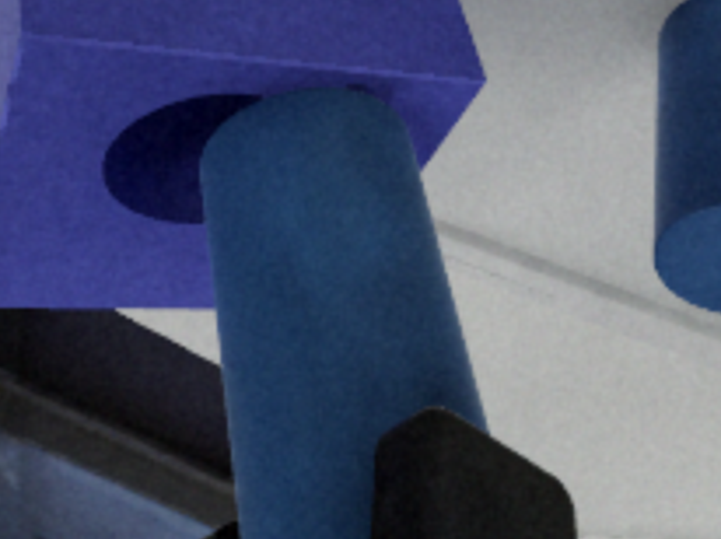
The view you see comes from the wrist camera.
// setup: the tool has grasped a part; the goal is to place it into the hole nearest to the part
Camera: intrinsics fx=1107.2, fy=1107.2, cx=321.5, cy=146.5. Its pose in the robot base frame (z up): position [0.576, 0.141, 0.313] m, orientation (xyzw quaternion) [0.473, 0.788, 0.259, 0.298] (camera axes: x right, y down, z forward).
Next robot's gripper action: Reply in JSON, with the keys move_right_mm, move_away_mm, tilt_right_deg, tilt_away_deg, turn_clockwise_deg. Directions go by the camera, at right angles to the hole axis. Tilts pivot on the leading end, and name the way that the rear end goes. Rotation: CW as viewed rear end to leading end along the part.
{"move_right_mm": -12.5, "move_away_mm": -0.1, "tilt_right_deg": 1, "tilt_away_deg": 3, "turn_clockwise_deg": 0}

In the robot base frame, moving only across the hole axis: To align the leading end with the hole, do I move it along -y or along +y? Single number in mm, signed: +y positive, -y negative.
-10.2

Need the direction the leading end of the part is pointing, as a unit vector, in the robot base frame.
[0.05, -0.39, -0.92]

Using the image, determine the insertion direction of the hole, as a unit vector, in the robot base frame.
[0.00, -0.43, -0.90]

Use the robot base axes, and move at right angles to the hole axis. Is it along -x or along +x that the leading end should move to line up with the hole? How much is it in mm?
+x, 5.4 mm

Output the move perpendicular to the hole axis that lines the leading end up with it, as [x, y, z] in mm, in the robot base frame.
[5.4, -10.2, 4.8]

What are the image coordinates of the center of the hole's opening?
(214, 163)

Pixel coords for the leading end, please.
(305, 156)

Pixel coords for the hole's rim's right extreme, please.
(323, 143)

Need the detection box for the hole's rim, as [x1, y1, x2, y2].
[102, 93, 323, 223]

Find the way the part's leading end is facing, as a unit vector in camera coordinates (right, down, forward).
[-0.16, -0.77, 0.62]

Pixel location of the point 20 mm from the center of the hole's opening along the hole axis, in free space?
(234, 290)

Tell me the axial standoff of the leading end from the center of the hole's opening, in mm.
1.6 mm

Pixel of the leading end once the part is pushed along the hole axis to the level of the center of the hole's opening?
(303, 147)
